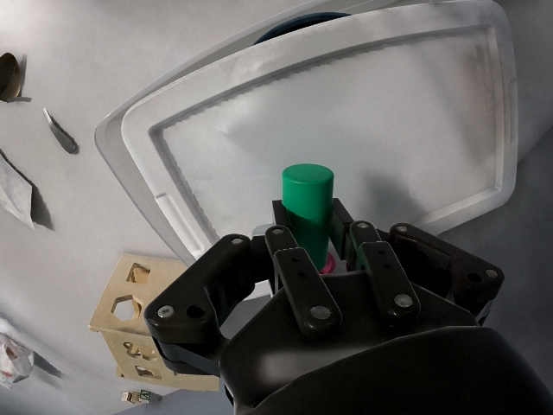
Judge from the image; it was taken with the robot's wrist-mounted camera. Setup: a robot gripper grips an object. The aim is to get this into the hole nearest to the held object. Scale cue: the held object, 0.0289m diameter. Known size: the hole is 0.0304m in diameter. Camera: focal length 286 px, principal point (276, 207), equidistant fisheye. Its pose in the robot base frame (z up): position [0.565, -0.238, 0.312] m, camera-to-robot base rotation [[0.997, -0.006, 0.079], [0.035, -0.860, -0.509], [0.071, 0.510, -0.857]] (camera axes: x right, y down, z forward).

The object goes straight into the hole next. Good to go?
Not yet. Swing the object's rear end 5° left and 3° closer to the camera, pivoting on its leading end. Shift the object 2 mm right. Then guide it straight in.
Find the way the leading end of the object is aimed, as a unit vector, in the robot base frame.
[0.05, -1.00, 0.04]
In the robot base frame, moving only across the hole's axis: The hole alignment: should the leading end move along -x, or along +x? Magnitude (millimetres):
2 mm +x
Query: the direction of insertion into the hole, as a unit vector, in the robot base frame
[0.14, -0.99, 0.00]
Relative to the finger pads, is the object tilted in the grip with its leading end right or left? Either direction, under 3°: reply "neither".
neither
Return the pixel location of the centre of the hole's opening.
(308, 263)
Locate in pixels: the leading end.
(304, 260)
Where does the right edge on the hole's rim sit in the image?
(331, 262)
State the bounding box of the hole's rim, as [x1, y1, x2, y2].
[285, 248, 331, 280]
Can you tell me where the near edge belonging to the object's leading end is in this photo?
(305, 275)
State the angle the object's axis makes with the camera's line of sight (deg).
51
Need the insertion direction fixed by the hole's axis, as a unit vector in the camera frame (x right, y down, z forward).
[0.10, 0.85, 0.52]
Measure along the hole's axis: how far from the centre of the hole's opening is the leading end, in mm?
3 mm
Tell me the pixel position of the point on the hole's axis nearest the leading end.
(308, 260)
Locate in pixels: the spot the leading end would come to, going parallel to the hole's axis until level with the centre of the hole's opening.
(305, 263)
